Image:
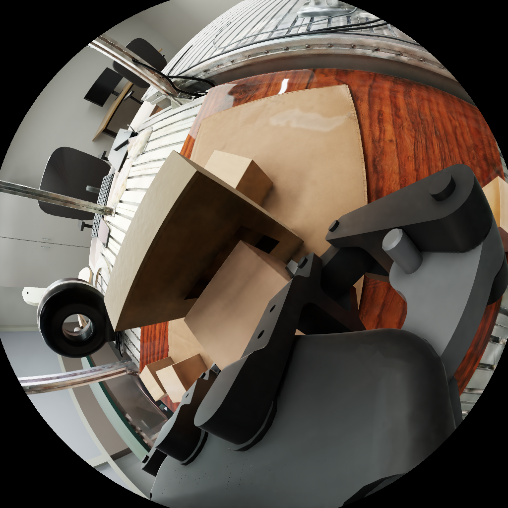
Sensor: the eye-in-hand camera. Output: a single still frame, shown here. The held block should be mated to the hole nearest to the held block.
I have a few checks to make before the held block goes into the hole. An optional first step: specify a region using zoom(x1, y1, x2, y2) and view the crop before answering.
zoom(110, 190, 320, 400)
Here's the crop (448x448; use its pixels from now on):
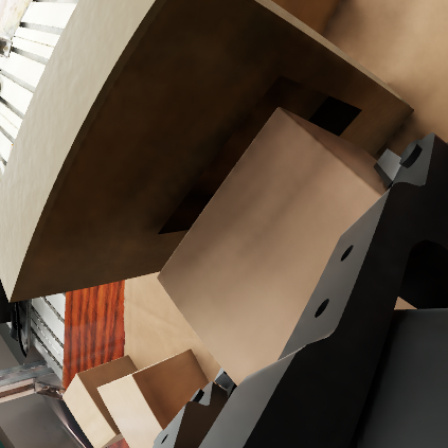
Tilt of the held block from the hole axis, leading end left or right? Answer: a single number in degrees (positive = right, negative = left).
-4
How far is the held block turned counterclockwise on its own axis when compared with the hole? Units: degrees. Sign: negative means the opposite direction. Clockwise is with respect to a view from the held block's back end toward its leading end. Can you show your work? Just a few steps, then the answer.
Across its leading end, its midline runs from (221, 269) to (329, 131)
Matched to the hole, that would run from (226, 268) to (325, 129)
So it's rolled about 5° clockwise
So: -5
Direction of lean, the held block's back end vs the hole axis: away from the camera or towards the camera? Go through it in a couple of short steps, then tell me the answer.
If it were straight, the held block would be seen about 72° from end-on
It's seen about 66° from end-on
Its back end leans 72 - 66 = 6° towards the camera, so its leading end points away from the camera
So: Towards
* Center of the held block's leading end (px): (271, 205)
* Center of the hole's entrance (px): (271, 165)
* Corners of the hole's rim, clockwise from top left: (279, 74), (362, 110), (267, 216), (157, 234)
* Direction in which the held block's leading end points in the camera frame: [-0.67, -0.58, 0.46]
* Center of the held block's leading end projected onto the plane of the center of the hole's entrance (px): (251, 180)
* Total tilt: 8 deg
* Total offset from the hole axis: 8.1 mm
